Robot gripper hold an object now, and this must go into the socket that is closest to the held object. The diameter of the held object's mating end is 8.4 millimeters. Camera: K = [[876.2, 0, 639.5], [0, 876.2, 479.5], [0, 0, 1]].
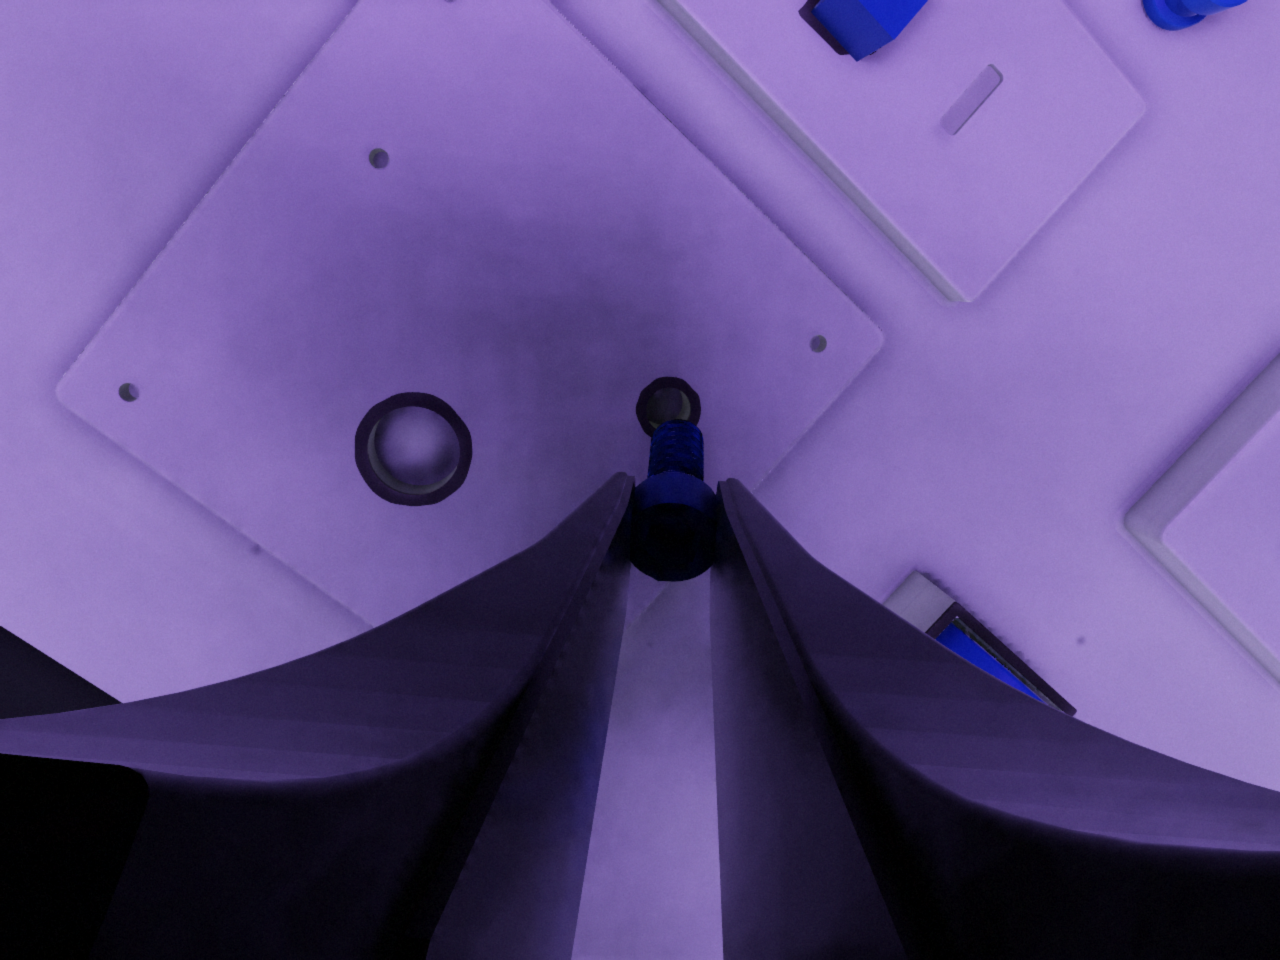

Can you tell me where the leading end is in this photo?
(677, 440)

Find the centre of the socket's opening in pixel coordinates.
(668, 410)

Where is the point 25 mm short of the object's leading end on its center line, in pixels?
(672, 530)

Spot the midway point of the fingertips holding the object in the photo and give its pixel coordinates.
(670, 497)

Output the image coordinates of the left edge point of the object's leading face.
(650, 438)

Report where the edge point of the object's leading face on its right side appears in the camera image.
(704, 442)

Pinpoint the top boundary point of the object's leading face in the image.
(677, 416)

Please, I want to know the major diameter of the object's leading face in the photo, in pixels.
53 px

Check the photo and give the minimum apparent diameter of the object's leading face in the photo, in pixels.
46 px

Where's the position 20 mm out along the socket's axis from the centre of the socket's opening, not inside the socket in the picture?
(686, 428)

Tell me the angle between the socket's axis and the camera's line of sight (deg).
13°

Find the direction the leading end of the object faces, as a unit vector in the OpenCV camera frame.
[0.06, -0.52, 0.85]

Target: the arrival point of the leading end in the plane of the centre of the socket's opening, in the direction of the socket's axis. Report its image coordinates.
(650, 409)

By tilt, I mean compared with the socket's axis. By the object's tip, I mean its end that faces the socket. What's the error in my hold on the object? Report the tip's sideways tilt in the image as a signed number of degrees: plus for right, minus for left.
10°

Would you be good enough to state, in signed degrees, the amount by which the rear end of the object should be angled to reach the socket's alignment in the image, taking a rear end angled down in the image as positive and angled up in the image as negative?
-18°

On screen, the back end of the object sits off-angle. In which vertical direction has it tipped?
Down
